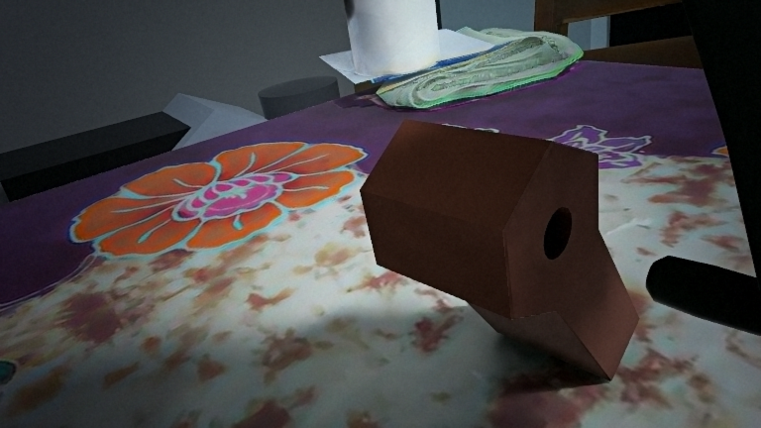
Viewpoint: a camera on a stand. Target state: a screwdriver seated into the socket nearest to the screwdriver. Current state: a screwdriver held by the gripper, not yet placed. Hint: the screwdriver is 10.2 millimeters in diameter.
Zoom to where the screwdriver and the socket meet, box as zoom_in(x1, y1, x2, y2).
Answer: zoom_in(371, 38, 761, 428)
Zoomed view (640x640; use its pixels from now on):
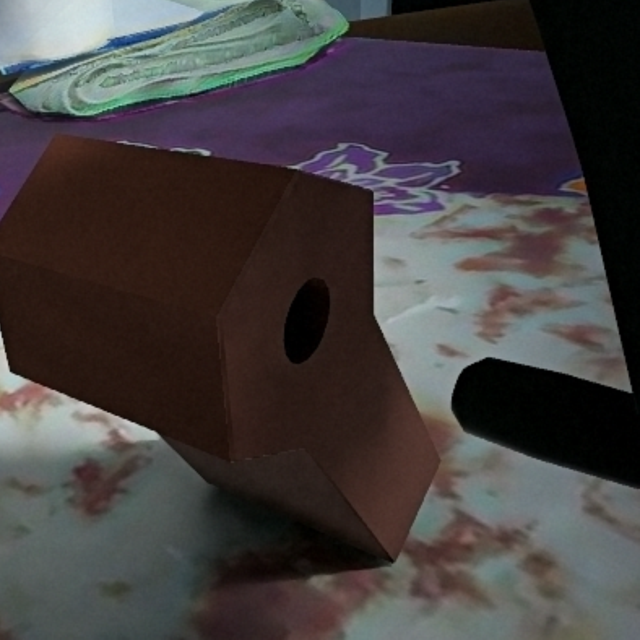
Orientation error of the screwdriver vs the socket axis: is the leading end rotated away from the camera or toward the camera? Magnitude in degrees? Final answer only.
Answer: Toward, 1.4°
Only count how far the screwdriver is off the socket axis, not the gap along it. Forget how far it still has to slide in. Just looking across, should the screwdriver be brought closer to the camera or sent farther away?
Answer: farther away
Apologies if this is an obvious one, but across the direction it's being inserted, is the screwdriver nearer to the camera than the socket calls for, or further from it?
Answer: nearer
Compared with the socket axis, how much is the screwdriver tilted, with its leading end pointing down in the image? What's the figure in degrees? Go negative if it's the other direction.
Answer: -0.3
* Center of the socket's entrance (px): x=307, y=320
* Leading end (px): x=460, y=389
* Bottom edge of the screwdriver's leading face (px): x=450, y=424
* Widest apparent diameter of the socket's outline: 89 px
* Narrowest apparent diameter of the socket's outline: 40 px
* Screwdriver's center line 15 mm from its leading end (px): x=600, y=431
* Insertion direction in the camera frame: [-0.70, -0.22, 0.68]
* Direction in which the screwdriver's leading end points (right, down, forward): [-0.71, -0.23, 0.66]
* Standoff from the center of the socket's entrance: 25.2 mm
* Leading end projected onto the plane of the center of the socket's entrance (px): x=275, y=336
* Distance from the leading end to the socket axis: 8.6 mm
